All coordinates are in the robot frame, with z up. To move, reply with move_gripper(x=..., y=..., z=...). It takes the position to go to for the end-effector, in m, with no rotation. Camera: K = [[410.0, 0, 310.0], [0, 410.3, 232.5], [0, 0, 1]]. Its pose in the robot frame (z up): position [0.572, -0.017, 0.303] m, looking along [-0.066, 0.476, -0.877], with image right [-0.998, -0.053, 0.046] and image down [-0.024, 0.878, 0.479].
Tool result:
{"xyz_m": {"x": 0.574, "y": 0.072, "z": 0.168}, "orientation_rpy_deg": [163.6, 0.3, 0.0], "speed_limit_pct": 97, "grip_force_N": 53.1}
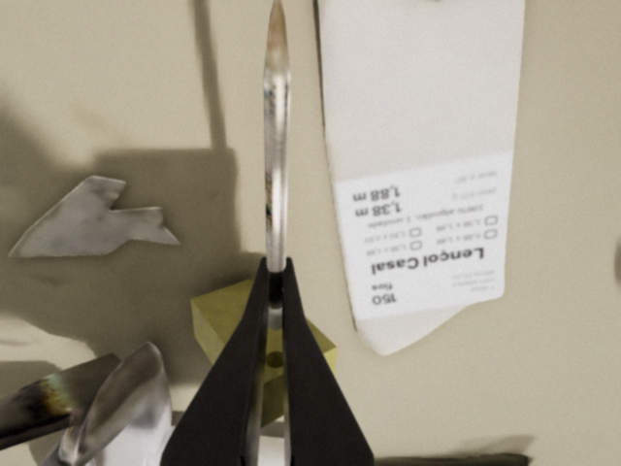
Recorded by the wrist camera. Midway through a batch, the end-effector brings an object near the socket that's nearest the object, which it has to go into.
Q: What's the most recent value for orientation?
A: [163.6, 0.3, 0.0]
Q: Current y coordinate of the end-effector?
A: 0.072 m
